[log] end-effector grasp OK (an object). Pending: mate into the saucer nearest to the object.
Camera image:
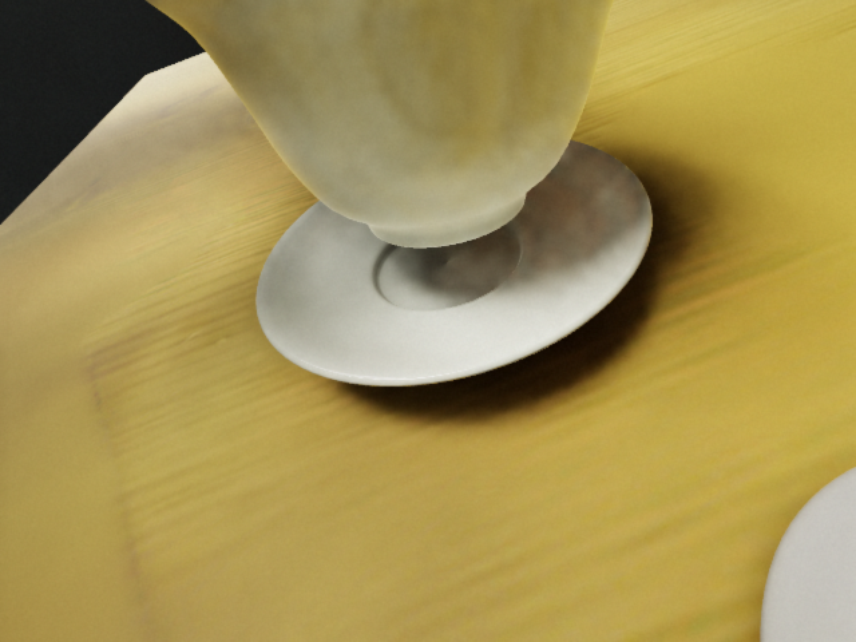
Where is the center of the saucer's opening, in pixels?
[437, 225]
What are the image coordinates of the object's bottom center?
[446, 209]
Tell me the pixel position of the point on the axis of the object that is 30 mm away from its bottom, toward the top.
[420, 67]
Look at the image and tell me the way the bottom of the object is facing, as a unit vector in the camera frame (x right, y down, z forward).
[0.19, 0.78, 0.59]
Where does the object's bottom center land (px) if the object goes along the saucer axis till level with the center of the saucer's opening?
[448, 219]
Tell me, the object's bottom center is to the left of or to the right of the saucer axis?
right
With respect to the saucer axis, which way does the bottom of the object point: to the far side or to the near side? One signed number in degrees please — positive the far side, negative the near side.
-6
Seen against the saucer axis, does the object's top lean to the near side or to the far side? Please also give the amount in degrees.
far side, 6°
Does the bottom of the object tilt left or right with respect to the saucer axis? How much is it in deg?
left, 5°
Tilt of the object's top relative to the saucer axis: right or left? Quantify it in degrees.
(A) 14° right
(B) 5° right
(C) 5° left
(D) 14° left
B
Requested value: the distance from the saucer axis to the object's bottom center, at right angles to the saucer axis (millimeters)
3.3 mm
